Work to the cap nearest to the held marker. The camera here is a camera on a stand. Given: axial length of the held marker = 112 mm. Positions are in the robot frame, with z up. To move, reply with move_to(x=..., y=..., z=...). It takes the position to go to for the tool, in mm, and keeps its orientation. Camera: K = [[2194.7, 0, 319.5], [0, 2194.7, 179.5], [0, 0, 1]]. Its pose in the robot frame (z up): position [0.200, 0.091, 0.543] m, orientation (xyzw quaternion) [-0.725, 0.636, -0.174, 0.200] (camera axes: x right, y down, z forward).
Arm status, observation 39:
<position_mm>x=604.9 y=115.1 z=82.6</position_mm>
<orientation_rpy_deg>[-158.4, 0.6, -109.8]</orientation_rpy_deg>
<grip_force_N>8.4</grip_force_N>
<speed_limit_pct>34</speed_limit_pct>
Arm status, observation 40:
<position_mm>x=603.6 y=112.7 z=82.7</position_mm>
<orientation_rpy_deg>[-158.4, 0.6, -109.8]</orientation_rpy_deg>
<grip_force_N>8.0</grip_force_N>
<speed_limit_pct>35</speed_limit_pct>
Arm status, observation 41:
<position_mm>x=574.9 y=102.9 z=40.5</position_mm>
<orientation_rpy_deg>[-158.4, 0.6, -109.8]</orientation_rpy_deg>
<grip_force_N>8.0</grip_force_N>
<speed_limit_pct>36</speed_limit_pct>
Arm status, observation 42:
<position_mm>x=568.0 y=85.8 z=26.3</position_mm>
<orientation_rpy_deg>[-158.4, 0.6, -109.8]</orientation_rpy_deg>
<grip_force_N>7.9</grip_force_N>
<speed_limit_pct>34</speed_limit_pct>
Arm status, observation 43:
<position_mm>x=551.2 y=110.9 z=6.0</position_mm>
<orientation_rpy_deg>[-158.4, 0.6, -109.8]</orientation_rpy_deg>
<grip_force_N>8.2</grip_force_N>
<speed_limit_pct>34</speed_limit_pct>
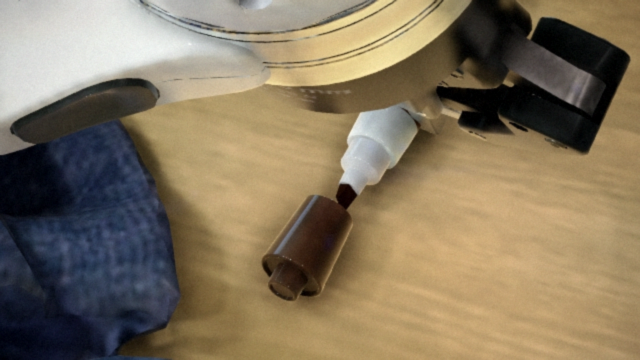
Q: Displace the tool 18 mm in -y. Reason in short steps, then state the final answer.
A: Now at x=551.2 y=110.9 z=6.0
Move by x=0.0 y=-18.0 z=0.0
x: 551.2 + 0.0 = 551.2
y: 110.9 - 18.0 = 92.9
z: 6.0 + 0.0 = 6.0
So: move_to(x=551.2, y=92.9, z=6.0)
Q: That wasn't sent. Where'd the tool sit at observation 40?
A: x=603.6 y=112.7 z=82.7
